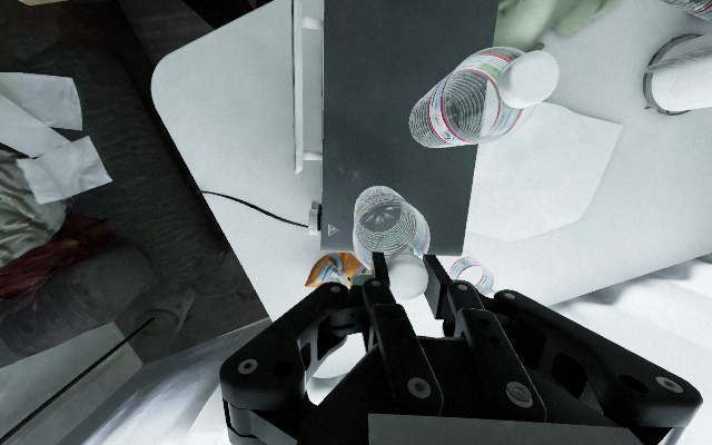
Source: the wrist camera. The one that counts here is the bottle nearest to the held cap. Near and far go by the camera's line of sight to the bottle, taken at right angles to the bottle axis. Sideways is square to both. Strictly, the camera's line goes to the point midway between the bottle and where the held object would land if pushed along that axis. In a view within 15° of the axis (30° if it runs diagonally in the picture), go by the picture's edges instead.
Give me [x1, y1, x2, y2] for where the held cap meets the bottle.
[330, 210, 450, 330]
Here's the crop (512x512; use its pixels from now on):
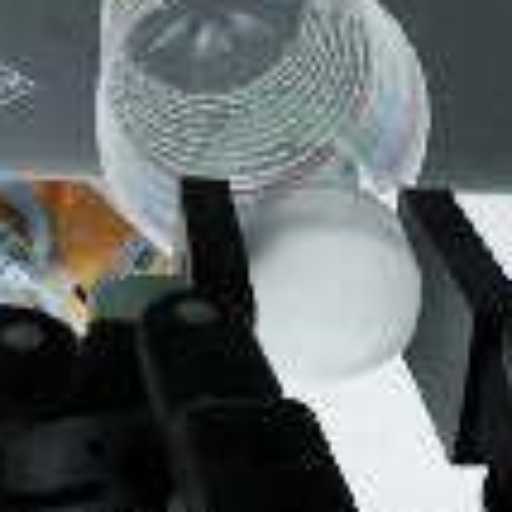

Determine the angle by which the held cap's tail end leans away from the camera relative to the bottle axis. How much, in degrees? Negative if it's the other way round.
9.1

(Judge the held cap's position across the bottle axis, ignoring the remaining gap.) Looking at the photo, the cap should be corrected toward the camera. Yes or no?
Yes

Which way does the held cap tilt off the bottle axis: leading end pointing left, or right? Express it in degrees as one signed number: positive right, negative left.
3.5

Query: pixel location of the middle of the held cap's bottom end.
[312, 262]

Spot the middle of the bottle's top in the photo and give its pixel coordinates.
[288, 189]

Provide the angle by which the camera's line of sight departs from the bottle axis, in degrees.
22.2°

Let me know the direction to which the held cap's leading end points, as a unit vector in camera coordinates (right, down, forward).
[0.01, -0.40, 0.92]

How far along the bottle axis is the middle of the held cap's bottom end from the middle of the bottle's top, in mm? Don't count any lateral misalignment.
20.4 mm

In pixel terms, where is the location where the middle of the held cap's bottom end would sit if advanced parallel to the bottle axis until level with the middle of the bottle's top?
[292, 209]

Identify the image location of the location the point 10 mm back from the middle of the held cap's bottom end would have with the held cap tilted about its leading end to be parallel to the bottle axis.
[324, 294]
